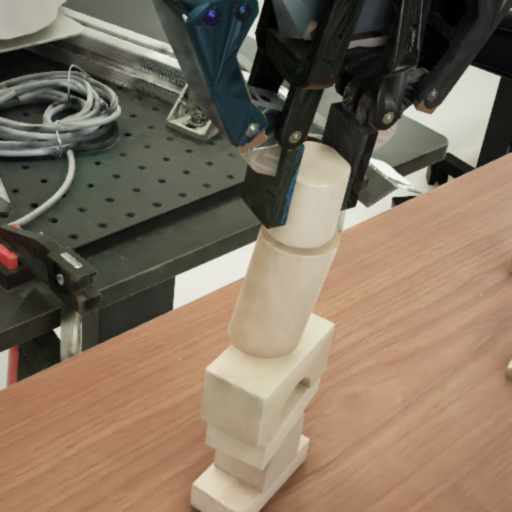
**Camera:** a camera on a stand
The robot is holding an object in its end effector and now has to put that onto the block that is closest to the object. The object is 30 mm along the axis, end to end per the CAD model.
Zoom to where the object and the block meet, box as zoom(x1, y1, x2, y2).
zoom(210, 130, 390, 310)
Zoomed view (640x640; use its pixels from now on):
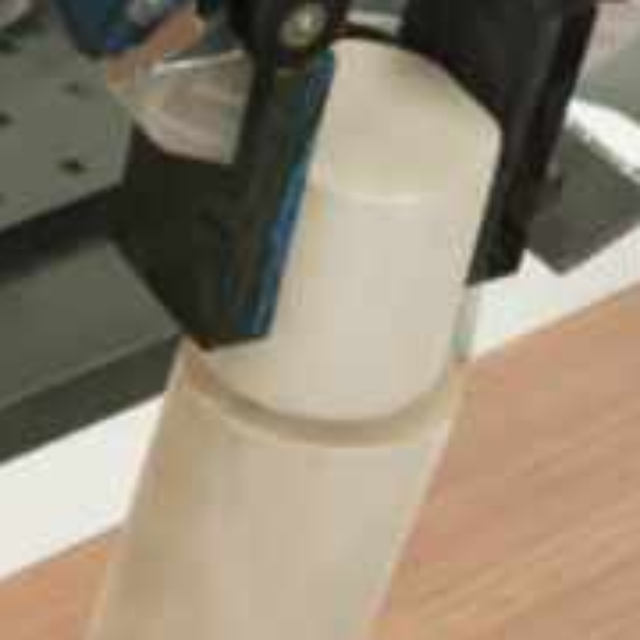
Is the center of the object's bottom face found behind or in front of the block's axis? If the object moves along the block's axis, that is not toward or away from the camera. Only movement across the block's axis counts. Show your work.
Lower end at (313, 338), block at (321, 366)
Gap along the axis ≈ 2.6 mm
Pushed straight on, it lands at (310, 358)
Its miss has a component of 6.1 px away from the viewer
Scale that way ≈ 4.91 px/mm
Offset = 6.1 / 4.91 = 1.2 mm
Final answer: Behind
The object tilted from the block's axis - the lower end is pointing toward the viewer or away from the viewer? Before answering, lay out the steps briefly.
If it were straight, the object would be seen about 58° from end-on
It's seen about 53° from end-on
Its rear end leans 58 - 53 = 5° toward the viewer, so its lower end points away from the viewer
Final answer: Away
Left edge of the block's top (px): (178, 342)
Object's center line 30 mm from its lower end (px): (366, 112)
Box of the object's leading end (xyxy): [184, 258, 441, 423]
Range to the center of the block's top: 36.1 cm
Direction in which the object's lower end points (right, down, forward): [-0.15, 0.76, 0.64]
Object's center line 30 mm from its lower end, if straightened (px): (353, 96)
